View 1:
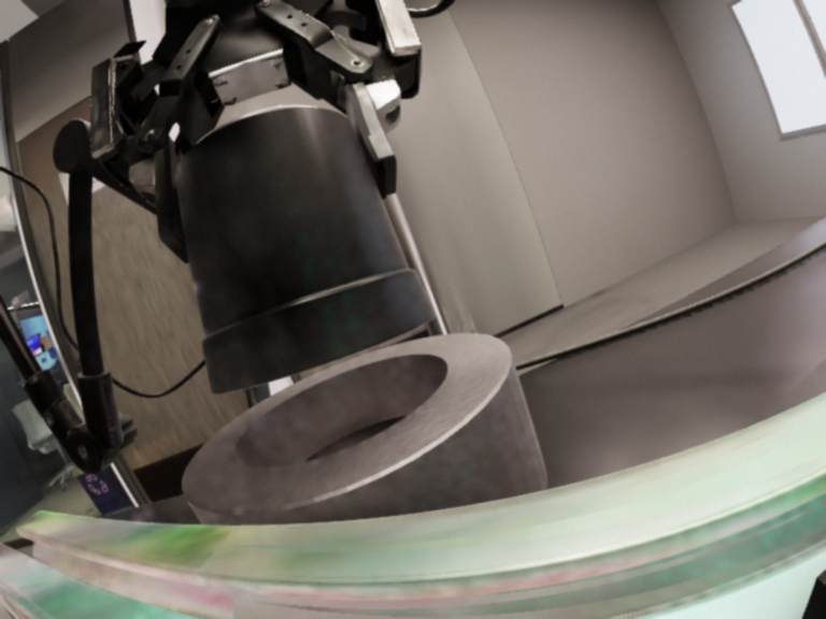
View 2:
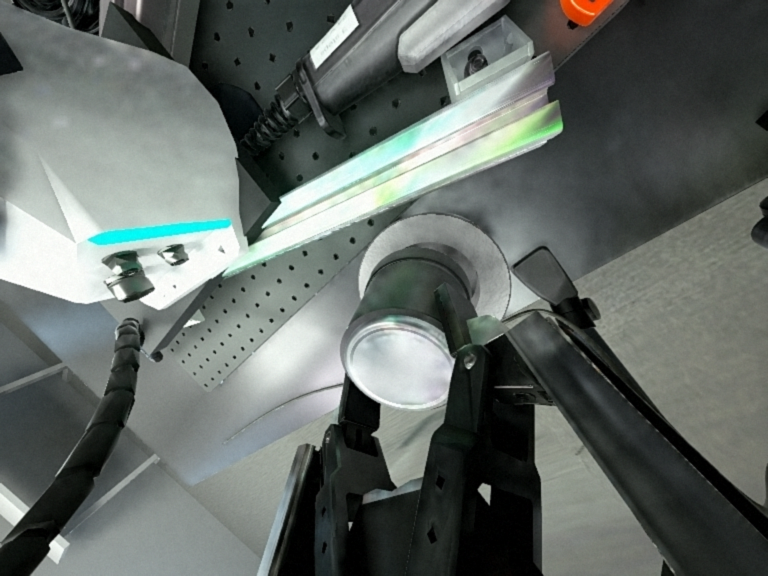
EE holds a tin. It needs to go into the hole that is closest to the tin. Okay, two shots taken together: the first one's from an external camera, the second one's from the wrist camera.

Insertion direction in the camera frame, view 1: [0.35, 0.92, 0.16]
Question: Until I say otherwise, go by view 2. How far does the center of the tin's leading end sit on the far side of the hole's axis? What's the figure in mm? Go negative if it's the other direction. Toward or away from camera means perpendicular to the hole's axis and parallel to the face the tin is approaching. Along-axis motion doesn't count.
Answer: -0.1
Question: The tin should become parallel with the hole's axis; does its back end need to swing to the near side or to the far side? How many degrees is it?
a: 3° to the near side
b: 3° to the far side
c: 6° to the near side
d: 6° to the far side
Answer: c
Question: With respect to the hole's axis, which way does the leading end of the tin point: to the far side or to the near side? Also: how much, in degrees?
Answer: Near side, 6°
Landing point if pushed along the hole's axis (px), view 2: [420, 288]
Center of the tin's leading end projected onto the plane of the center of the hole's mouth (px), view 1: [346, 405]
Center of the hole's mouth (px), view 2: [427, 291]
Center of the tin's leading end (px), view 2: [416, 297]
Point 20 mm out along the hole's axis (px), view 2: [424, 300]
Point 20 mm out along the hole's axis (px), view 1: [314, 350]
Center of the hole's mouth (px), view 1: [338, 403]
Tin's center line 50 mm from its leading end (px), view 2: [407, 340]
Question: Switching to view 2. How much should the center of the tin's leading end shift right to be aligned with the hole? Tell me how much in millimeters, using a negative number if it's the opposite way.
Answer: +6.3
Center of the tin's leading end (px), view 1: [324, 353]
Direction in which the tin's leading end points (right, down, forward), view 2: [0.22, -0.43, 0.87]
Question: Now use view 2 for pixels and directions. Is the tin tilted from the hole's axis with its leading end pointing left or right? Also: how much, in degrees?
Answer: Left, 4°
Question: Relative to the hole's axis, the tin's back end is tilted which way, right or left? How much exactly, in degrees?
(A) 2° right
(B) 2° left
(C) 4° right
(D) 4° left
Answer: C
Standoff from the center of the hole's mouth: 18.6 mm
